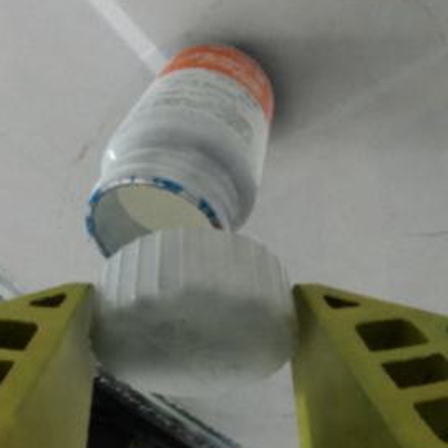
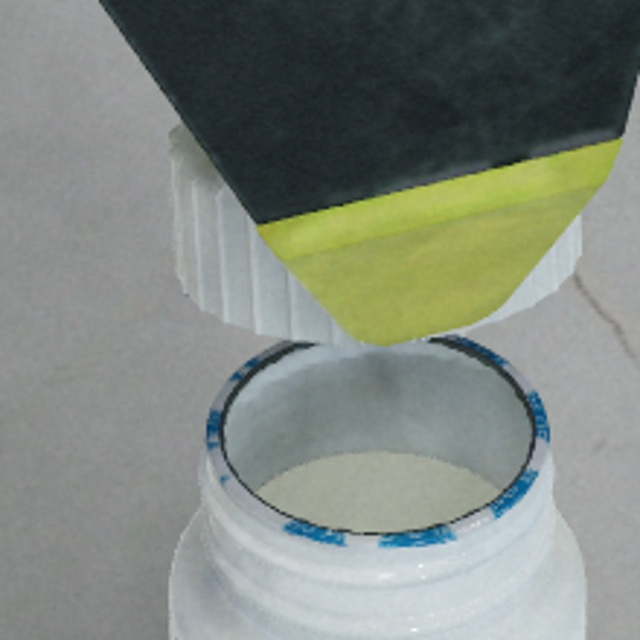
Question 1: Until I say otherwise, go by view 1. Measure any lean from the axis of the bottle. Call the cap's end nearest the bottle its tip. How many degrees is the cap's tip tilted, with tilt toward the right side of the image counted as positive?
-14.3°
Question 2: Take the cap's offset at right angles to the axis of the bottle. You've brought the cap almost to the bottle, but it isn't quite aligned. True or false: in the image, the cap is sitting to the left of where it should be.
False
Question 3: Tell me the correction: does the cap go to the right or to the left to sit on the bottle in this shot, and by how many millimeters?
To the left, 12.9 millimeters
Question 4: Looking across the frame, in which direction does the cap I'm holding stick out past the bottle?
To the right.
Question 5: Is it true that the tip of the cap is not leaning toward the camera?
Yes
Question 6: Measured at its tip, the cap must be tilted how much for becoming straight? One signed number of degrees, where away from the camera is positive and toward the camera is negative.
-3.9°
